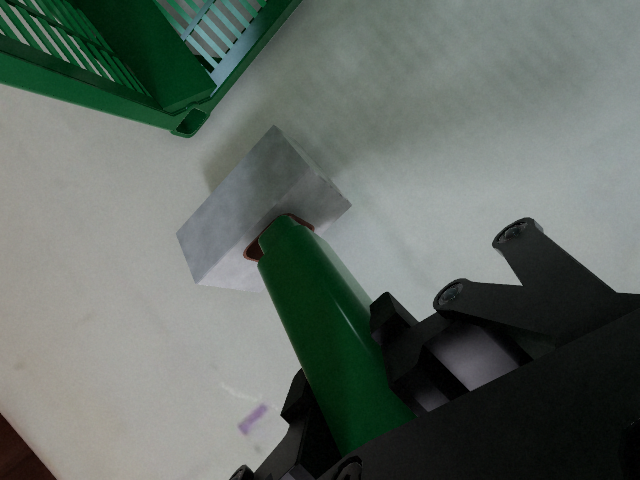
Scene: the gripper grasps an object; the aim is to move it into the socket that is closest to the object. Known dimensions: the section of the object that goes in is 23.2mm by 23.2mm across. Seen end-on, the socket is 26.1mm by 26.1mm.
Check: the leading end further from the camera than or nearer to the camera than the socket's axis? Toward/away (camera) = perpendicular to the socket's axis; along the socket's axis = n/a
Nearer
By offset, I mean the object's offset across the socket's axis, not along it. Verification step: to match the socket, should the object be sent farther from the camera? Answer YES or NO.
YES
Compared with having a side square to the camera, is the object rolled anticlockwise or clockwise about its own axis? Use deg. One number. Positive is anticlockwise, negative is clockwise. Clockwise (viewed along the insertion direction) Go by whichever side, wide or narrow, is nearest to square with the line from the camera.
20
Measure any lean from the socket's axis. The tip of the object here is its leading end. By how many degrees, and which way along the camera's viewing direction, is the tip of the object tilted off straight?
14° away from the camera
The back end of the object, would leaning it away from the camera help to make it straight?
Yes
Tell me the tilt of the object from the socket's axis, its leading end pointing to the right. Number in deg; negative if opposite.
1
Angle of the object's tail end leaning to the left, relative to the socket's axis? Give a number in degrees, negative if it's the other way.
1
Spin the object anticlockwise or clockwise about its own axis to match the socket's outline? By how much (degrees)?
Anticlockwise, 2°
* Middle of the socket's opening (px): [280, 241]
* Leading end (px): [282, 235]
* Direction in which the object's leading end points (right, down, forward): [-0.44, -0.58, 0.68]
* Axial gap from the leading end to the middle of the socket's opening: 5.2 mm
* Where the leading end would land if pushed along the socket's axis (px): [276, 226]
